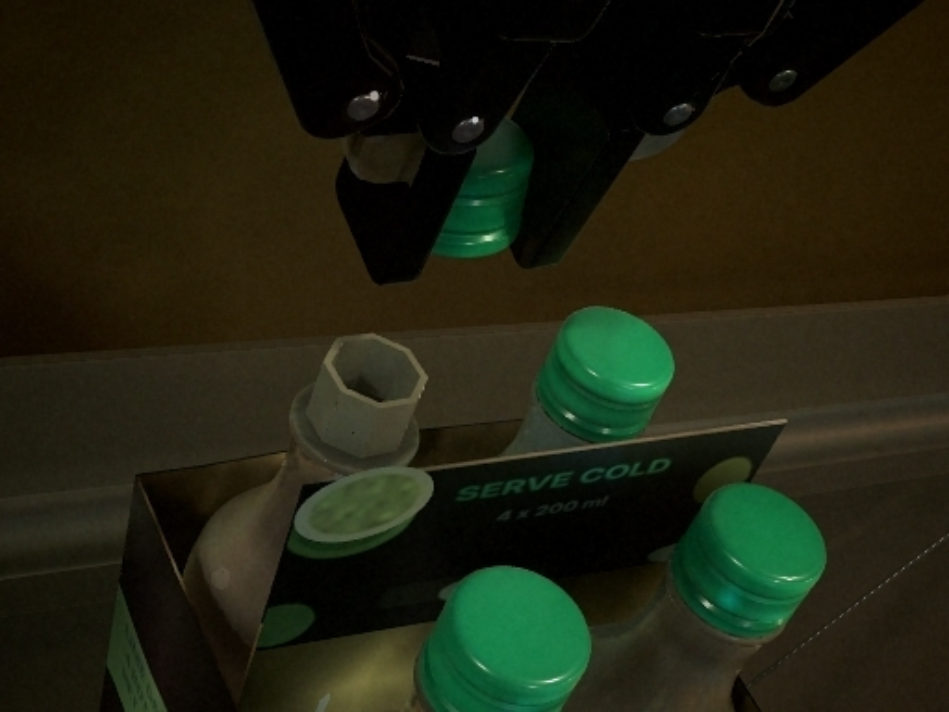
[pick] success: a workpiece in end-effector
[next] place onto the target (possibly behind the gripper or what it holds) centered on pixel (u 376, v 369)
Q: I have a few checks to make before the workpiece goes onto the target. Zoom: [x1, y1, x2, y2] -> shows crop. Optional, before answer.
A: [300, 140, 640, 480]
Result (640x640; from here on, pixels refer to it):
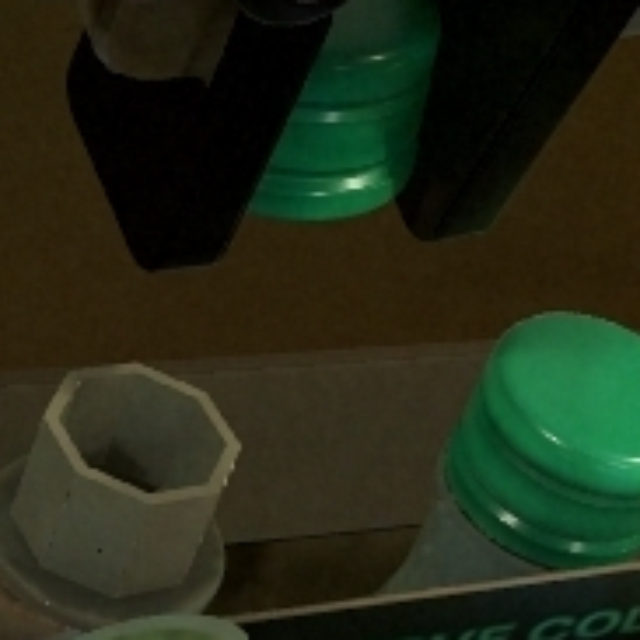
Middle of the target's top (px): [144, 430]
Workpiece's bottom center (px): [277, 148]
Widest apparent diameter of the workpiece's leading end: 273 px
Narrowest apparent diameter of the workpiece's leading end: 138 px
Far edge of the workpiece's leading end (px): [302, 86]
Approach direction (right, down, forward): [-0.31, 0.71, 0.63]
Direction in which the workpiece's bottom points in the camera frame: [-0.18, 0.79, 0.58]
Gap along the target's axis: 35 mm
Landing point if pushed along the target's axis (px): [173, 418]
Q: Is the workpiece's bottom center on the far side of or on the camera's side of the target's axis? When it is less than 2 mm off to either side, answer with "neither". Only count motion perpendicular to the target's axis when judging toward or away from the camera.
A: Far side
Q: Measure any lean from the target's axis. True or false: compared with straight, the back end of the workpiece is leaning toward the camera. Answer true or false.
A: false
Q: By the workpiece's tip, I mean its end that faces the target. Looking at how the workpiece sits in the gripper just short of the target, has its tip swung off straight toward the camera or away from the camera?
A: Its tip has swung 4° toward the camera.
